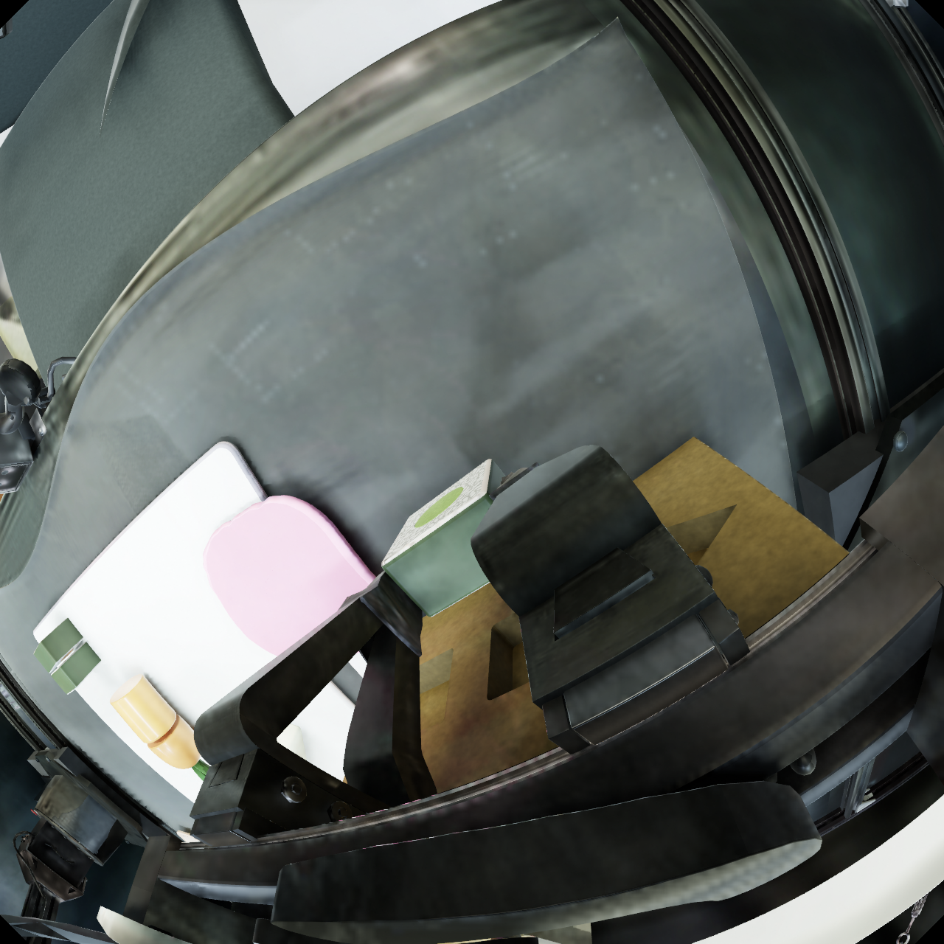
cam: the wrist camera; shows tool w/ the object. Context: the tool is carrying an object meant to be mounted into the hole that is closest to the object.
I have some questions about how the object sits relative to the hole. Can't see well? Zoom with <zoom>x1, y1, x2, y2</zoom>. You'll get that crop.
<zoom>350, 530, 670, 850</zoom>
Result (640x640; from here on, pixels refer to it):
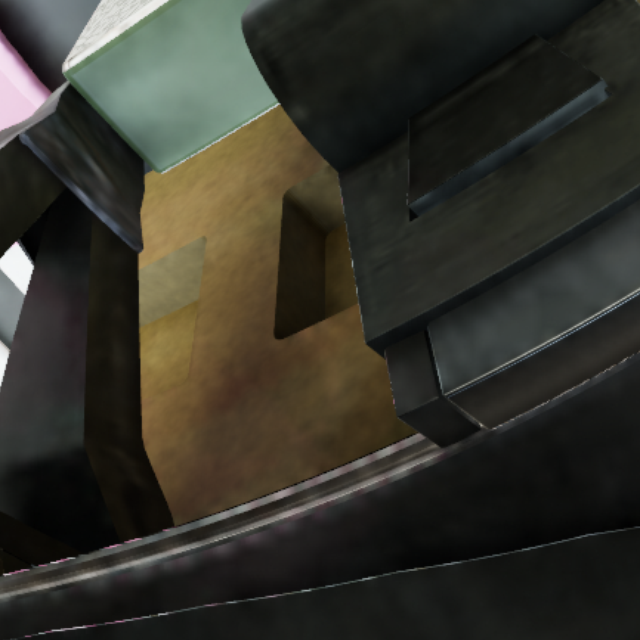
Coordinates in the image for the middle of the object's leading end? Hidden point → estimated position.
(263, 53)
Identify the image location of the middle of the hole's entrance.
(373, 210)
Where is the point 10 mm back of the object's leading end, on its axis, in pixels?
(224, 7)
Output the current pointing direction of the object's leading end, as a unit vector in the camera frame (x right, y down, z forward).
[0.61, 0.75, 0.23]
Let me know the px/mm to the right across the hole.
6.2
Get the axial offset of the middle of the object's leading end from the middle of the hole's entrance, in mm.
30.3
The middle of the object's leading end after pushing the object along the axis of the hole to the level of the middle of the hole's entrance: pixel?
(374, 175)
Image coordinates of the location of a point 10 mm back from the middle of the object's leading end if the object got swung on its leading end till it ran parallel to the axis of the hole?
(223, 7)
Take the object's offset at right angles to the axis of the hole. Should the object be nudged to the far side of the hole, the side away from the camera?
No
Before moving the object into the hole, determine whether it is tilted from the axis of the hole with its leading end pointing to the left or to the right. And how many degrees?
0°
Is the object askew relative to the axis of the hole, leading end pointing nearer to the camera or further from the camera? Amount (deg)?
1° further
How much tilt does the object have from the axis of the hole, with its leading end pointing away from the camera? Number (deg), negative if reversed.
+1
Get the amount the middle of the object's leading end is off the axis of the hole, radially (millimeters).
8.7
